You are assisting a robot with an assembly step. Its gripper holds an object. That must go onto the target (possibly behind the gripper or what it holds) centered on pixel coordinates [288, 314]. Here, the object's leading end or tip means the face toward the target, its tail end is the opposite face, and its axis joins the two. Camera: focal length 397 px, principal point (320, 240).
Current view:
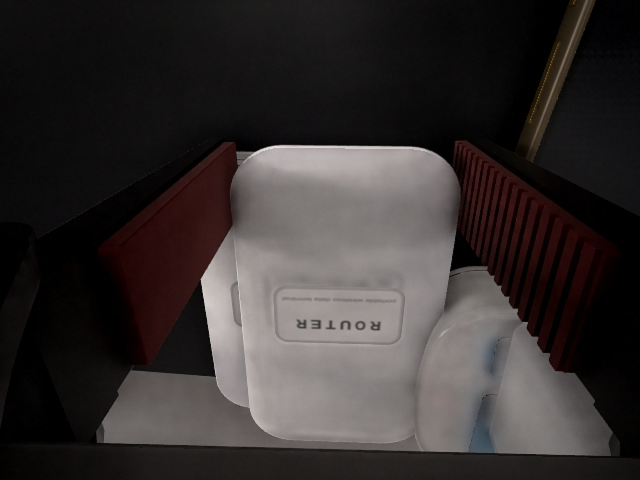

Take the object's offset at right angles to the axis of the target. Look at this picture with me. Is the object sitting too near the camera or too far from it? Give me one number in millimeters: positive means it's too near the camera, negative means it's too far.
+12.0 mm
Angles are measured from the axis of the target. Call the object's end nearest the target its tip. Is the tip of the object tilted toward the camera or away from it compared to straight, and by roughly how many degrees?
Away from the camera, 4°
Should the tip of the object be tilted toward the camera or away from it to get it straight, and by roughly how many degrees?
Toward the camera, 4°
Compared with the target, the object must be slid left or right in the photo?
Left
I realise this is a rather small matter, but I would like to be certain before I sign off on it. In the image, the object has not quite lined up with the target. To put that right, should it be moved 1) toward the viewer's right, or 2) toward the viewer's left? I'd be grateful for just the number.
2
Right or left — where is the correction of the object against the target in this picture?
Left
